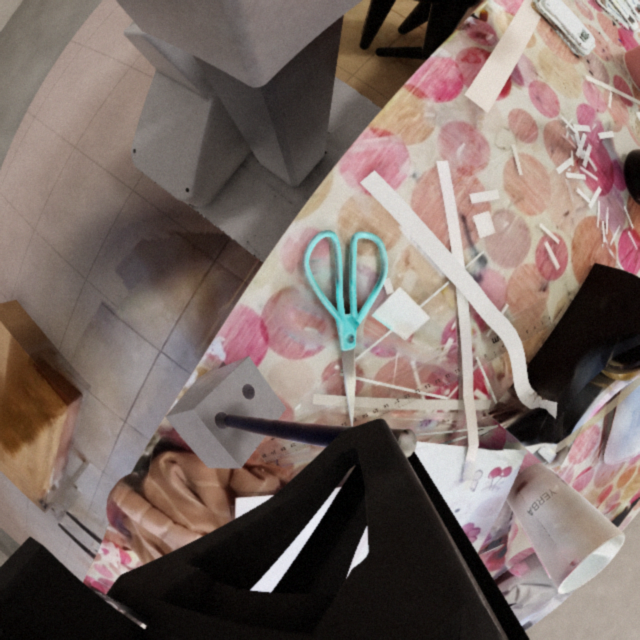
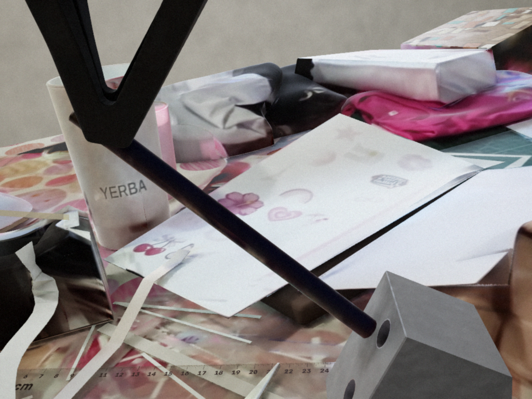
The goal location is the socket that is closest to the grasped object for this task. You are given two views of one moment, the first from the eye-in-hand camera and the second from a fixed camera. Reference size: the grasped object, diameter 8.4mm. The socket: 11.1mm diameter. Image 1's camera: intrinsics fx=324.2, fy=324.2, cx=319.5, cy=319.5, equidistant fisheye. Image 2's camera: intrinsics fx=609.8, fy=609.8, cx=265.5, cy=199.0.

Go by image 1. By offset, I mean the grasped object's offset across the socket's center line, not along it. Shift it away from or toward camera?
Toward

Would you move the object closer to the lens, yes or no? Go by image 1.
Yes

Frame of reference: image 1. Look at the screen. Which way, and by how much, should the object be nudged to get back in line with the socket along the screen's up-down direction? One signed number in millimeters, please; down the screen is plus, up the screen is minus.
-1.1 mm

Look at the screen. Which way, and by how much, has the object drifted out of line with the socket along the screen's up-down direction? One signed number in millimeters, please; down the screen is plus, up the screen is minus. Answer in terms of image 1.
+1.1 mm

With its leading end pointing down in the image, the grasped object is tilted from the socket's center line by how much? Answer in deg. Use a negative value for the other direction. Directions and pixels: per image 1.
-8

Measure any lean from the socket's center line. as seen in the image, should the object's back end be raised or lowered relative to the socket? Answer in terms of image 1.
it should be raised.

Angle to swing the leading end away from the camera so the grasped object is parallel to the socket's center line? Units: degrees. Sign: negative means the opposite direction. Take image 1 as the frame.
-16

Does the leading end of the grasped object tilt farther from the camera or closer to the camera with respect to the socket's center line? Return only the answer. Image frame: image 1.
farther
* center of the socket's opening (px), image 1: (222, 420)
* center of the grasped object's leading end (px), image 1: (230, 420)
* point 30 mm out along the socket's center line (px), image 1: (251, 414)
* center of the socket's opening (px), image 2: (383, 333)
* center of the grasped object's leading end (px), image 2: (369, 329)
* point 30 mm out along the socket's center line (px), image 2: (311, 306)
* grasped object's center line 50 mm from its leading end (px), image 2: (270, 255)
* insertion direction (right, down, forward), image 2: [0.92, 0.37, 0.11]
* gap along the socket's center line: 4.5 mm
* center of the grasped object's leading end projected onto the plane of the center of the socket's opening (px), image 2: (380, 333)
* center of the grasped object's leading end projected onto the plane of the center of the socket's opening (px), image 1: (226, 421)
